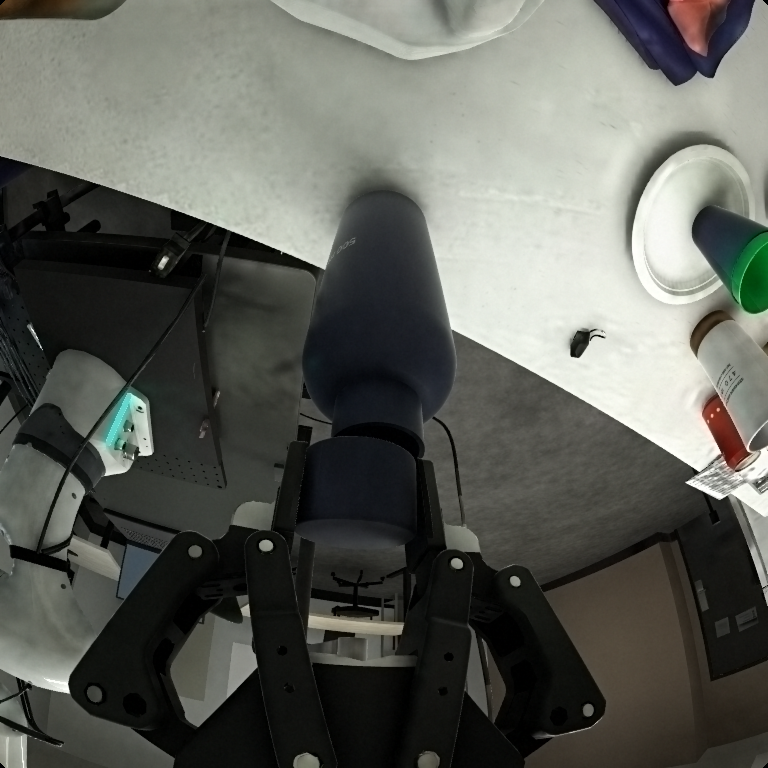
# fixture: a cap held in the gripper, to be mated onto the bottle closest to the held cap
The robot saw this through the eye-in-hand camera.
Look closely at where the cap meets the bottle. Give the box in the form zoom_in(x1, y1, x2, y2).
zoom_in(230, 330, 490, 590)
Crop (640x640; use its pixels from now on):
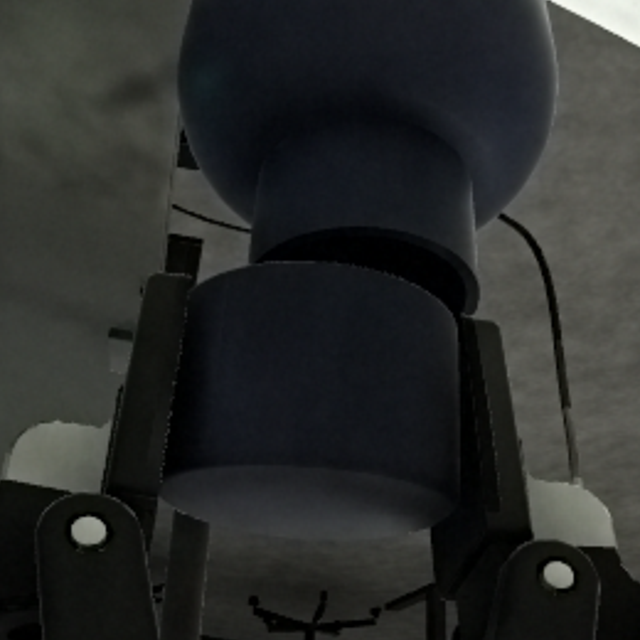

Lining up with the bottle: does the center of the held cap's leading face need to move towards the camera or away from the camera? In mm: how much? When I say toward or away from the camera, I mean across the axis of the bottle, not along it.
0 mm

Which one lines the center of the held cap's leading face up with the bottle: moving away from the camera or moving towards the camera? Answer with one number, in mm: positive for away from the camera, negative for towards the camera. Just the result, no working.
0

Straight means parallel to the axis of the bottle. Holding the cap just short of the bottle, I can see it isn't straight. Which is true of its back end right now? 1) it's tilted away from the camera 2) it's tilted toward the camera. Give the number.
1

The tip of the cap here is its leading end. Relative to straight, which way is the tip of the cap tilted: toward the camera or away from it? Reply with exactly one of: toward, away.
toward

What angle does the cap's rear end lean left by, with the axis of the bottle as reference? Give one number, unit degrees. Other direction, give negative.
0

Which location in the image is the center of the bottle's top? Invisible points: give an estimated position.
(361, 299)

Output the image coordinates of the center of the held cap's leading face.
(316, 328)

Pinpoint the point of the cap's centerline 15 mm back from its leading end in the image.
(311, 420)

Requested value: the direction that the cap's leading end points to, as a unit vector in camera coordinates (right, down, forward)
[0.02, -0.79, 0.62]

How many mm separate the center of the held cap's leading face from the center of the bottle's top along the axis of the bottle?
6 mm

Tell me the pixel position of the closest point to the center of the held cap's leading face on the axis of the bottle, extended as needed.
(361, 331)

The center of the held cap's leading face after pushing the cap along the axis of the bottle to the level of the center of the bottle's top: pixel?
(318, 296)
